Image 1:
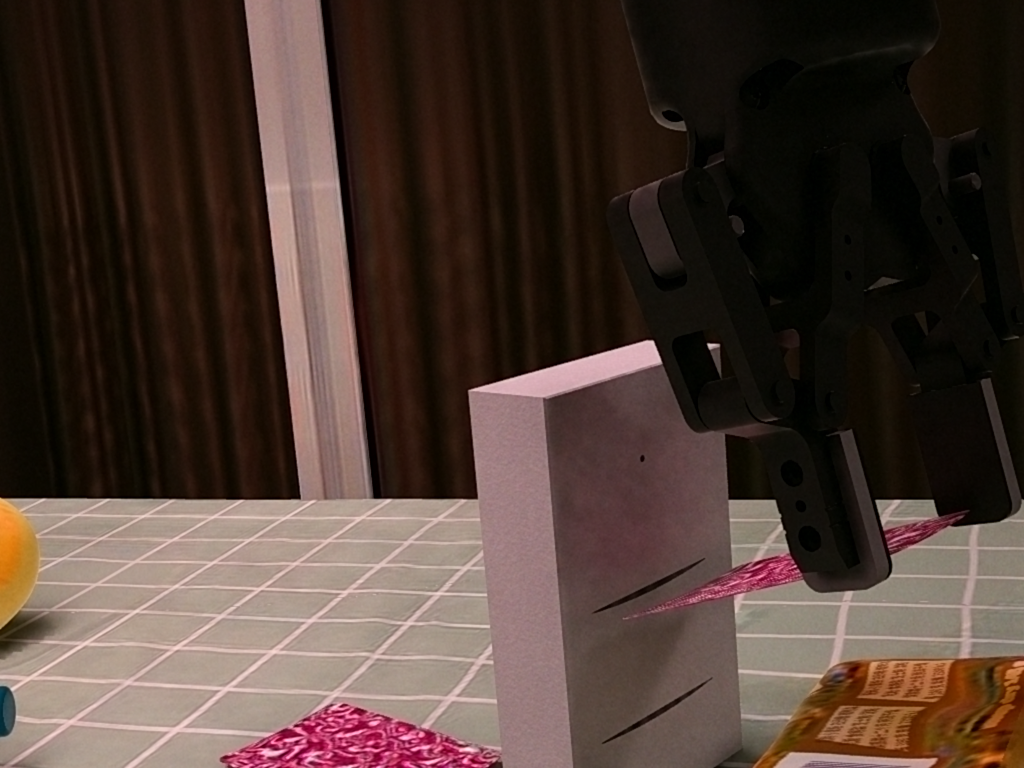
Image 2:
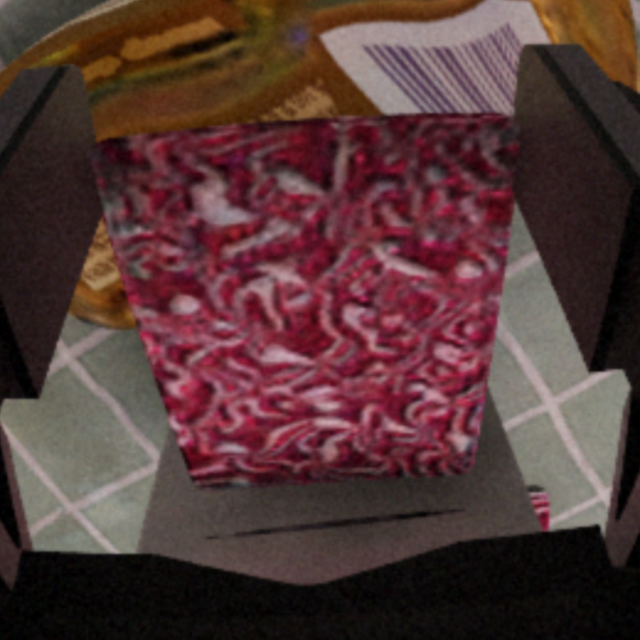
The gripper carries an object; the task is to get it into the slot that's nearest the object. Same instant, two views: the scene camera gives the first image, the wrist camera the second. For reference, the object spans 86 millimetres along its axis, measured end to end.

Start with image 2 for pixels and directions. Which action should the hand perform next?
Tilt the object's back end 21° farther from the camera, pivoting on its leading end. Then slide it straight in.
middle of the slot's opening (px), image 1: [651, 587]
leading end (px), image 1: [680, 593]
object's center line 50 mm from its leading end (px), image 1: [810, 563]
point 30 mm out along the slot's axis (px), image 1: [733, 604]
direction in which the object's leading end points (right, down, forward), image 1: [-0.62, 0.27, 0.74]
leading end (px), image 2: [333, 483]
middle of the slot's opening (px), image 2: [339, 523]
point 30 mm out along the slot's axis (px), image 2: [320, 409]
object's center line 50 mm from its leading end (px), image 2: [318, 320]
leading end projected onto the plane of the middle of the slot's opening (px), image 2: [340, 523]
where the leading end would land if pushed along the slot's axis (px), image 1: [650, 587]
